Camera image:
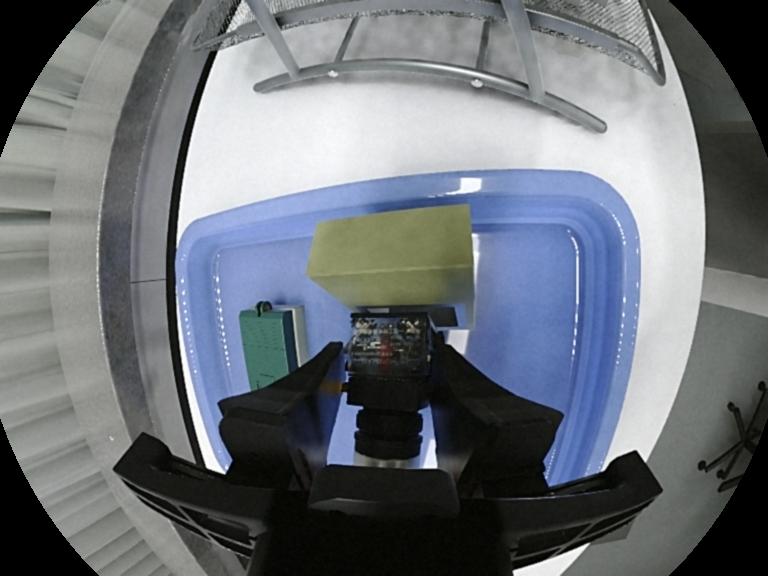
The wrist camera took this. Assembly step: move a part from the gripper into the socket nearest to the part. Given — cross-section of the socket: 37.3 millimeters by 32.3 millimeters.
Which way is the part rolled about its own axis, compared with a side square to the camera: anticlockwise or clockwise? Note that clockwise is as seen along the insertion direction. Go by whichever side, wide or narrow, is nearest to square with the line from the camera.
Anticlockwise

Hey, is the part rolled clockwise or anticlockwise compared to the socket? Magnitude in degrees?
Clockwise, 1°

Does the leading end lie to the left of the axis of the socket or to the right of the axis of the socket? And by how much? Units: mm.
Left, 9.0 mm

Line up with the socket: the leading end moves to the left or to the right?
Right

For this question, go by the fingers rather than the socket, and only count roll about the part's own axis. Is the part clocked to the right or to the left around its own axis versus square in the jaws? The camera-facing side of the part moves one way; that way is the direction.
Left

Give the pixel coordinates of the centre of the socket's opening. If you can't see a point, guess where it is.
(416, 318)

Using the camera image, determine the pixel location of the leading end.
(396, 321)

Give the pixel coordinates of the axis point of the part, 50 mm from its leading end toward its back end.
(388, 431)

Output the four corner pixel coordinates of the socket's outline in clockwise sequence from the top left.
(366, 308), (454, 306), (458, 326), (387, 327)

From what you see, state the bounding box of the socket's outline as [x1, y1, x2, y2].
[366, 306, 458, 327]

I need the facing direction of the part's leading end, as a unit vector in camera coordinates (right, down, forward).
[0.07, -0.94, 0.35]

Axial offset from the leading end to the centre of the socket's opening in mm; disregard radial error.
1.7 mm
